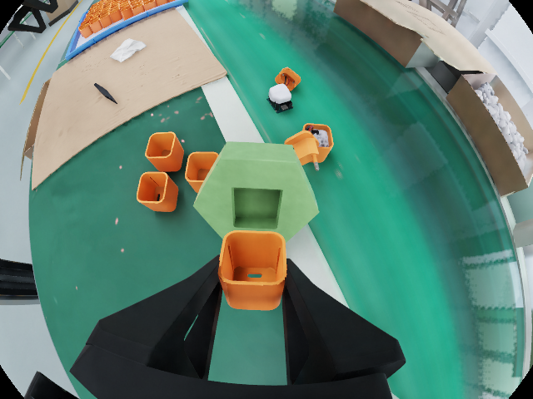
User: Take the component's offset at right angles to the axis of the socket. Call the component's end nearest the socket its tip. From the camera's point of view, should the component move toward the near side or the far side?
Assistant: Toward the near side.

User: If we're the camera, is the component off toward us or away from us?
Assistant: away from us
